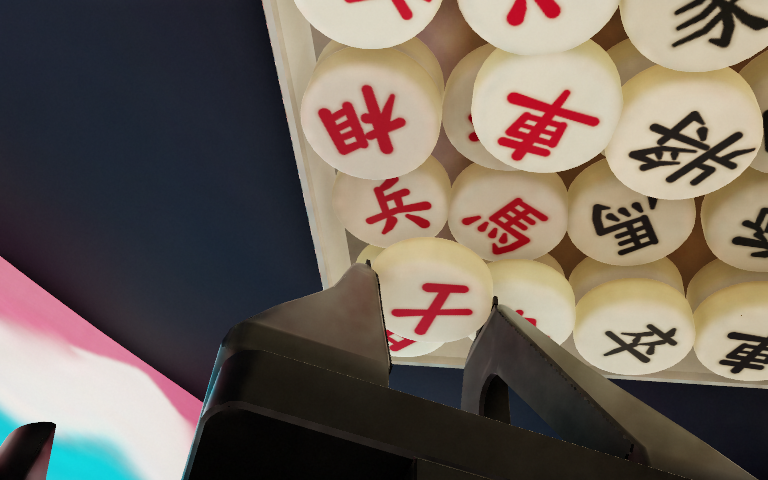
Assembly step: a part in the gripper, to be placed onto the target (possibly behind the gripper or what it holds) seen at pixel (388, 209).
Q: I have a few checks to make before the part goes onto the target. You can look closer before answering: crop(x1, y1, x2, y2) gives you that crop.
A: crop(250, 40, 650, 440)
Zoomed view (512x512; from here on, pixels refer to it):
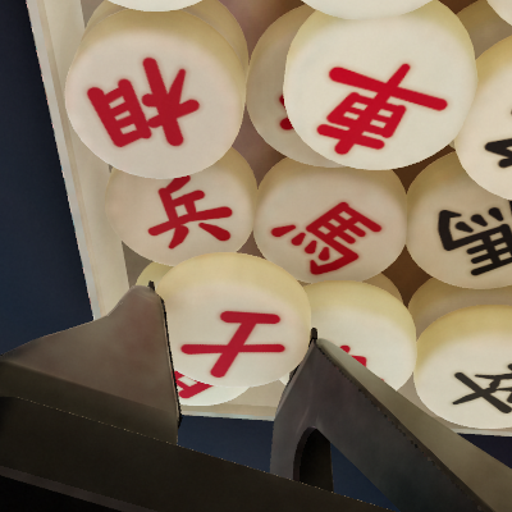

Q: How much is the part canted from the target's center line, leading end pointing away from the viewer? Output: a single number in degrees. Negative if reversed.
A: -2

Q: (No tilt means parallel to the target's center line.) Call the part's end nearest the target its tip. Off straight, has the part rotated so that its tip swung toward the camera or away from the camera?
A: Toward the camera

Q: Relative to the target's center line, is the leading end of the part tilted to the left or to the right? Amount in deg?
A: 1 deg left

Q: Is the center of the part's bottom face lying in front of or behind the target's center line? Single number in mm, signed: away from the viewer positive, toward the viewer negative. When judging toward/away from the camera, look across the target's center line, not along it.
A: 7

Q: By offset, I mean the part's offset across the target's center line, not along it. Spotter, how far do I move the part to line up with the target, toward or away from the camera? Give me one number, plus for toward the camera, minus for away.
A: +7 mm

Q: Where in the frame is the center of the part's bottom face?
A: (232, 302)

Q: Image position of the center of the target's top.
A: (177, 217)

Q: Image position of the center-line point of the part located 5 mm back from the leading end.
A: (229, 324)

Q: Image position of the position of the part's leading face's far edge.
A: (221, 349)

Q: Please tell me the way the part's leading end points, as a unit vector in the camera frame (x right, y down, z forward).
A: [0.13, -0.71, 0.69]

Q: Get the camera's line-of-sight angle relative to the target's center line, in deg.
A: 42

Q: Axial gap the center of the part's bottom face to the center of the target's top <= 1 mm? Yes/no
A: No

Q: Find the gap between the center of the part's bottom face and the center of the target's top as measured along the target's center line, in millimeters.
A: 11

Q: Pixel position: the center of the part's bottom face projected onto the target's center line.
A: (168, 259)

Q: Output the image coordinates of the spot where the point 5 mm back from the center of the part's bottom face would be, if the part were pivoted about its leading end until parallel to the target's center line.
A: (229, 323)

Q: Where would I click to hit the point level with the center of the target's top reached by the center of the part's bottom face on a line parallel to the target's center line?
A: (238, 259)
